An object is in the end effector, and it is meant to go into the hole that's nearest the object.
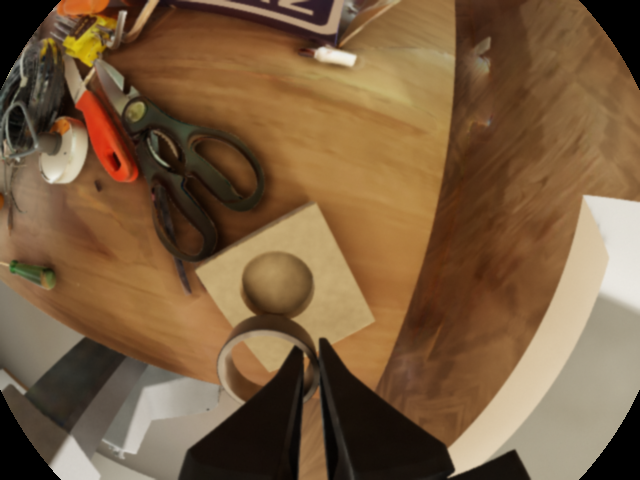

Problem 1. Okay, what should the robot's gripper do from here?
Tilt the object's tail end 8 degrees farther from the camera, pivoting on its leading end. Shift the object 0.0008 m right and 0.0211 m closer to the camera. Then push it straight in.
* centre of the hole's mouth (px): (276, 288)
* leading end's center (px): (270, 355)
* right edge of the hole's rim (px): (314, 291)
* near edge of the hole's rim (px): (280, 251)
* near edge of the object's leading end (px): (273, 314)
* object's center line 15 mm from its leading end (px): (268, 372)
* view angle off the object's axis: 30 degrees
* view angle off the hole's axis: 22 degrees
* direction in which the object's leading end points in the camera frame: [-0.13, -0.04, 0.99]
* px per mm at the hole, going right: 1.7
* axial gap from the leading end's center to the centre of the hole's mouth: 0.0380 m
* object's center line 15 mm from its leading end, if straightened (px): (269, 376)
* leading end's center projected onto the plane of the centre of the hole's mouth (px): (272, 318)
